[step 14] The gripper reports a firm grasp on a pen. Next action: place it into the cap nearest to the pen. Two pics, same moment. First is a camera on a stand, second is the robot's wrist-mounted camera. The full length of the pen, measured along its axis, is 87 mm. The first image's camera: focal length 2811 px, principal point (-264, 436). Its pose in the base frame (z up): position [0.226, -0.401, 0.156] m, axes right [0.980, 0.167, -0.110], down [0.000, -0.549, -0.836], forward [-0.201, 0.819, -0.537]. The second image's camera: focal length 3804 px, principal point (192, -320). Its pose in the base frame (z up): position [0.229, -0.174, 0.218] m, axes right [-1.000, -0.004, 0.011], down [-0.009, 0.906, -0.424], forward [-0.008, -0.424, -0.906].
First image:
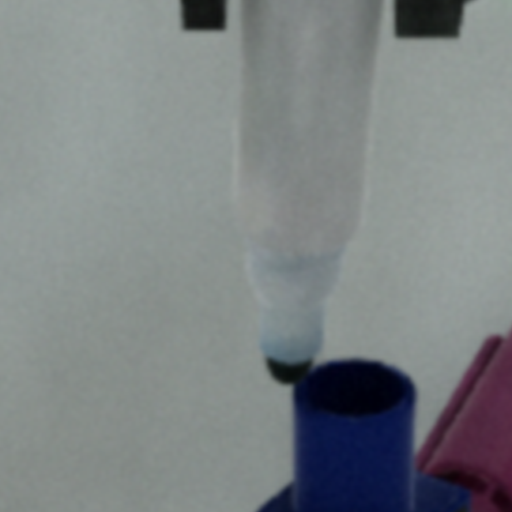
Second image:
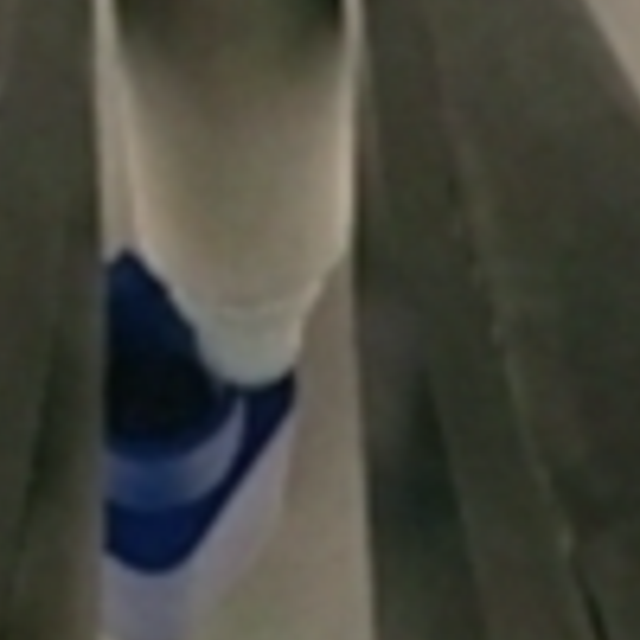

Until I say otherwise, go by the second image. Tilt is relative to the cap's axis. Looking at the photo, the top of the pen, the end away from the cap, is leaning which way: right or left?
left
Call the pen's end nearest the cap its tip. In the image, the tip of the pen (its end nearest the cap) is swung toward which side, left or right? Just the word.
right
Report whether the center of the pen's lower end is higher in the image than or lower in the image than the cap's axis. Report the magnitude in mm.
lower, 0.3 mm
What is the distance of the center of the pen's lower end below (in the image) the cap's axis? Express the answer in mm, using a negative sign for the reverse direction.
+0.3
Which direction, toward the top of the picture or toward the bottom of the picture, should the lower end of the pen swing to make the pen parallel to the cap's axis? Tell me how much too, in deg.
up, 10 degrees
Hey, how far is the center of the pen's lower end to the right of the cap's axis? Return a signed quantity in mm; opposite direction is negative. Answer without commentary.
+4.8
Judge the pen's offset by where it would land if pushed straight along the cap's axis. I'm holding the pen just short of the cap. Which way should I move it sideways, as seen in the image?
Left.
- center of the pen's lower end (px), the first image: (288, 379)
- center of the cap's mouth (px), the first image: (354, 389)
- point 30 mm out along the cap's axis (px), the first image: (357, 16)
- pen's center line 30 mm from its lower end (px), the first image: (308, 47)
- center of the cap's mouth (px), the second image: (150, 365)
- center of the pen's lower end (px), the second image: (252, 368)
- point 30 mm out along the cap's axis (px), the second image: (151, 169)
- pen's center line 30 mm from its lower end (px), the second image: (232, 52)
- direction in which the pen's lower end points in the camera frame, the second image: [0.04, 0.57, 0.82]
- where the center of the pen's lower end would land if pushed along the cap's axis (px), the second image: (251, 372)
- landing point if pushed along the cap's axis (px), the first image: (288, 387)
